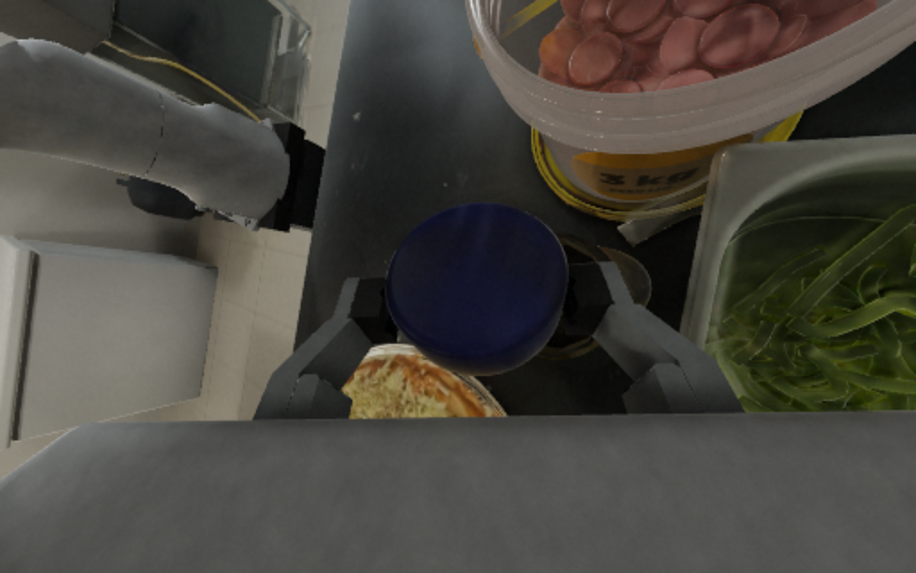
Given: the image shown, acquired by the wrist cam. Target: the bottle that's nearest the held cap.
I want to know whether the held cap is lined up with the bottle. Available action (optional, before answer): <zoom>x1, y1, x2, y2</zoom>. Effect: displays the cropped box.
<zoom>330, 120, 660, 450</zoom>
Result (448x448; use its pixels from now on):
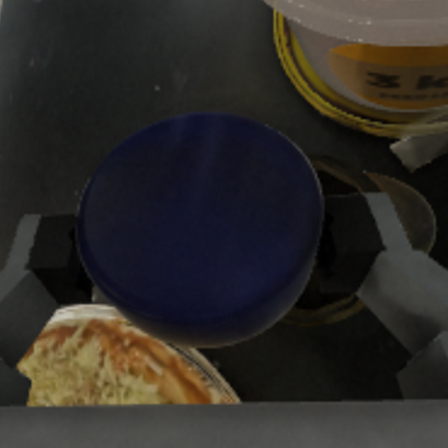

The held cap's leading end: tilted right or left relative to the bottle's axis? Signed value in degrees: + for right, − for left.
-13

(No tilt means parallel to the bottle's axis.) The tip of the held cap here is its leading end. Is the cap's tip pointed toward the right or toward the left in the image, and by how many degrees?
Toward the left, 13°

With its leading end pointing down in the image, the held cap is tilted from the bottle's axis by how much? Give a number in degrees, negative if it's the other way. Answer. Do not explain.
27

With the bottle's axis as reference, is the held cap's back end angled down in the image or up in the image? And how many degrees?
27° up

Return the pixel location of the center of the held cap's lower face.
[202, 239]

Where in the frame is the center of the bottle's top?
[290, 237]

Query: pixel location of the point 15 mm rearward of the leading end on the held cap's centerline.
[194, 210]

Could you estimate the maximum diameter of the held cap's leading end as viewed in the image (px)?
215

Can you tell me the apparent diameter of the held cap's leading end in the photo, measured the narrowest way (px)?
190

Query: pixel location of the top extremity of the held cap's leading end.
[207, 156]

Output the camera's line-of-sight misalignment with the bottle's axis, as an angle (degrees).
10

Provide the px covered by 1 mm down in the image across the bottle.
3.3

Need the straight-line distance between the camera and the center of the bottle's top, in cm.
12.0 cm

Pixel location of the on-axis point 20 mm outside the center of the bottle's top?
[275, 235]

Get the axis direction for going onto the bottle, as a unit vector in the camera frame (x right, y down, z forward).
[0.45, 0.05, 0.89]

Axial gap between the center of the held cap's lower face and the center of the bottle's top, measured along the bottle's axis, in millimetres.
Can't tell exactly from nearly end-on: roughly 19 to 32 mm. A look from the side would settle it.

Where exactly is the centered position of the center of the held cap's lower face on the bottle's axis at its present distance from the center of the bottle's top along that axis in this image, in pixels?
[272, 235]

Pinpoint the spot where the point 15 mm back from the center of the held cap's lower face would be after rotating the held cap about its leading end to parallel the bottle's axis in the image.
[177, 238]

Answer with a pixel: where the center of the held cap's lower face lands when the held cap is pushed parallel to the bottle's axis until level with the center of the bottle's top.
[230, 241]
